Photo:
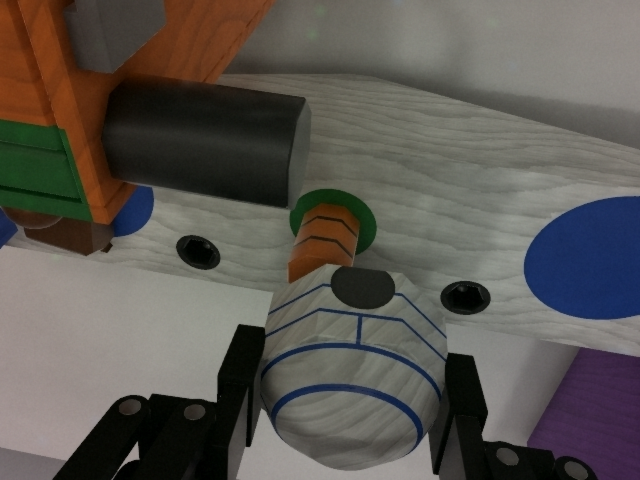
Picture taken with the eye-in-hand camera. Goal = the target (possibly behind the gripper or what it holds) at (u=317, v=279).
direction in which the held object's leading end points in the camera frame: [0.12, -0.65, 0.75]
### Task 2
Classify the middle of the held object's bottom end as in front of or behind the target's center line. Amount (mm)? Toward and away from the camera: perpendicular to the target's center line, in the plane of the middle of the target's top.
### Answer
behind, 2.8 mm
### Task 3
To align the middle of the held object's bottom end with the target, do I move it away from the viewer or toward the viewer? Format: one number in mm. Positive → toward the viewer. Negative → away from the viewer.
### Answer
2.8
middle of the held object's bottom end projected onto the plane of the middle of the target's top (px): (359, 297)
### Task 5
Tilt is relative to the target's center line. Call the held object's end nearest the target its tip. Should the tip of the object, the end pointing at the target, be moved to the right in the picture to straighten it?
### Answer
Yes
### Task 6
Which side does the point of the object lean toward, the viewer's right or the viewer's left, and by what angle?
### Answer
The viewer's left, 4°
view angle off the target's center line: 46 degrees
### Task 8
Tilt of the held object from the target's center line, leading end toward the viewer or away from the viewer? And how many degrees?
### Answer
0 degrees
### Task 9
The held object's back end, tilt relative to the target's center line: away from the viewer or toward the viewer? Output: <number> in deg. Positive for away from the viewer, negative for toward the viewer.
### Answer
0
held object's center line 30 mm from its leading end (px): (343, 450)
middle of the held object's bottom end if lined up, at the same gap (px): (310, 307)
